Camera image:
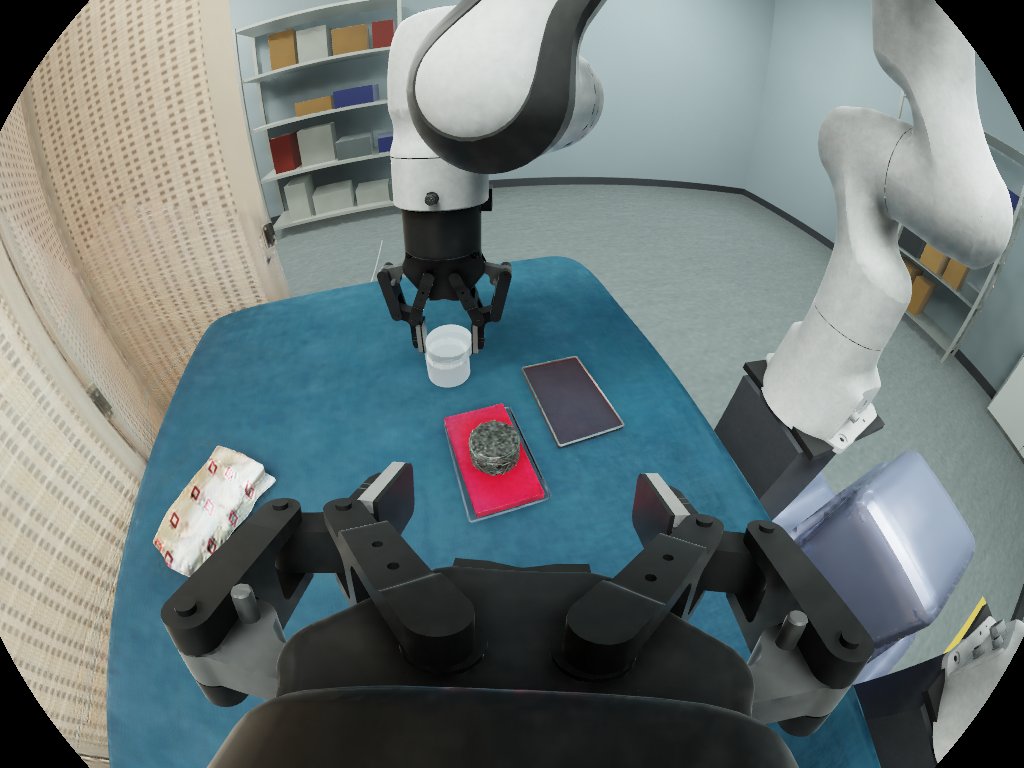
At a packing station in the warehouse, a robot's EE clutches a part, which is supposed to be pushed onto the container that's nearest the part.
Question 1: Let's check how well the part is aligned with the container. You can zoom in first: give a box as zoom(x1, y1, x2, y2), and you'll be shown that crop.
zoom(410, 300, 510, 400)
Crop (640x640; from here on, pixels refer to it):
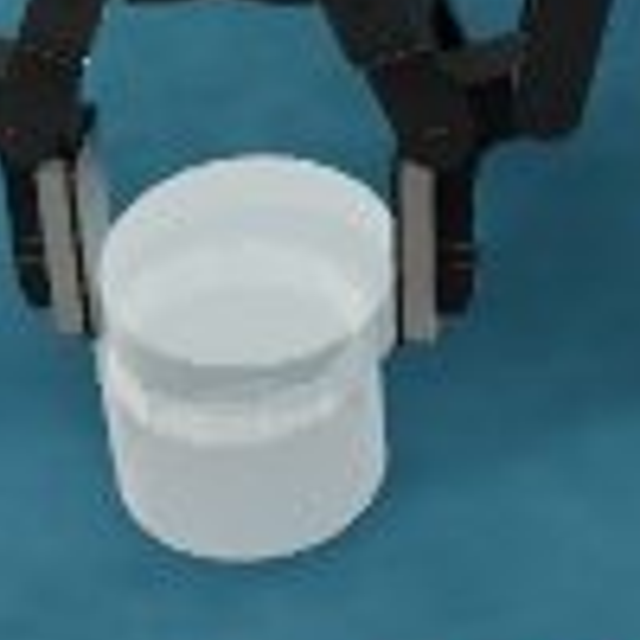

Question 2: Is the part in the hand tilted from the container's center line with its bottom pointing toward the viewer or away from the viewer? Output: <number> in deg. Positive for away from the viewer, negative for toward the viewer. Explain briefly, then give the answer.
If it were straight, the part would be seen about 51° from end-on
It's seen about 45° from end-on
Its tail end leans 51 - 45 = 6° toward the viewer, so its bottom points away from the viewer
Answer: 6
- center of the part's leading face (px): [255, 305]
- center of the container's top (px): [234, 325]
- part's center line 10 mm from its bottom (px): [250, 265]
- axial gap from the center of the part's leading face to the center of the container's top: 4.8 mm
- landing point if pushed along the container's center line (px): [257, 325]
